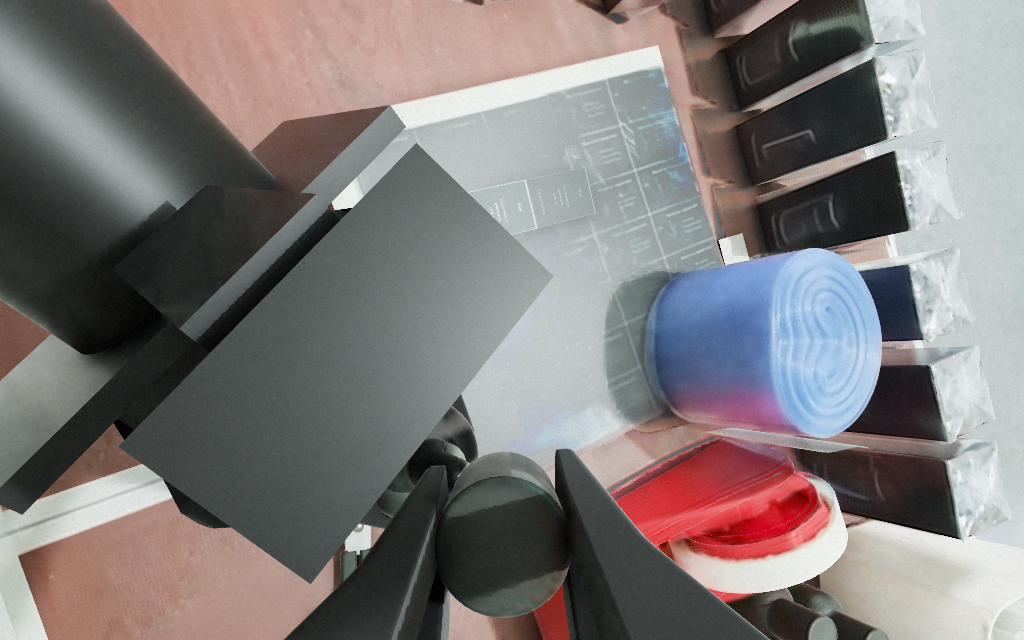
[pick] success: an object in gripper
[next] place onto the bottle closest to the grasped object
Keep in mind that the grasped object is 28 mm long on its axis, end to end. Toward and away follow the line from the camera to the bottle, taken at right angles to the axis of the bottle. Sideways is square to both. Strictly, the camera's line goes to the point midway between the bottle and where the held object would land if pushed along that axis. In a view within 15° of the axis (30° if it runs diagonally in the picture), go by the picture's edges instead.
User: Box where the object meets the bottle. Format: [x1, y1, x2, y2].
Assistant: [430, 370, 670, 610]
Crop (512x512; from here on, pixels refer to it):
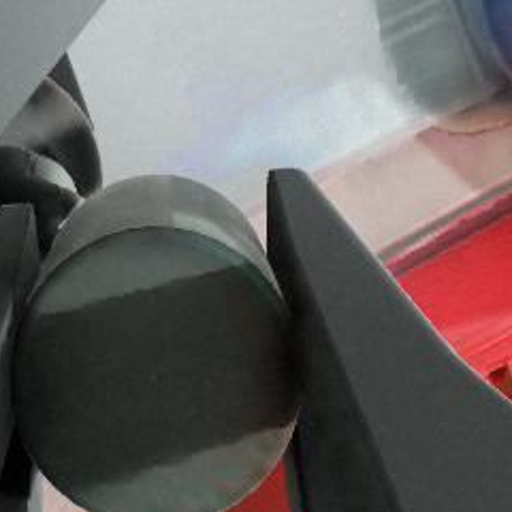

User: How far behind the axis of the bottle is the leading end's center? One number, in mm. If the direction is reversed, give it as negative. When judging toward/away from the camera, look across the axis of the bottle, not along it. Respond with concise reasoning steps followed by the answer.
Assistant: Leading end at [156, 287], bottle at [55, 229]
Gap along the axis ≈ 28.7 mm
Pushed straight on, it lands at [59, 232]
Its miss has a component of 5.1 px away from the viewer
Scale that way ≈ 8.37 px/mm
Offset = 5.1 / 8.37 = 0.6 mm
Answer: 0.6

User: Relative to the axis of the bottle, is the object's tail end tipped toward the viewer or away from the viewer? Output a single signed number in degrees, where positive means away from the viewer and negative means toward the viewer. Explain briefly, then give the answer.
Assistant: Leading end at [156, 287]
20 mm back along its center line: [156, 347]
If it were straight, that would be at [254, 343]
The difference has a component of 76.4 px toward the viewer
At about 11.63 px/mm, that's 76.4 / 11.63 = 6.6 mm
Its tail end leans asin(6.6 / 20) = 19° that way, so its leading end points away from the viewer
Answer: -19

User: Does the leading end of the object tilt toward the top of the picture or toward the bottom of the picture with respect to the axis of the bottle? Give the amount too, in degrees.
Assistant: Up, 11 deg
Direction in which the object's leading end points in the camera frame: [-0.01, 0.08, 1.00]
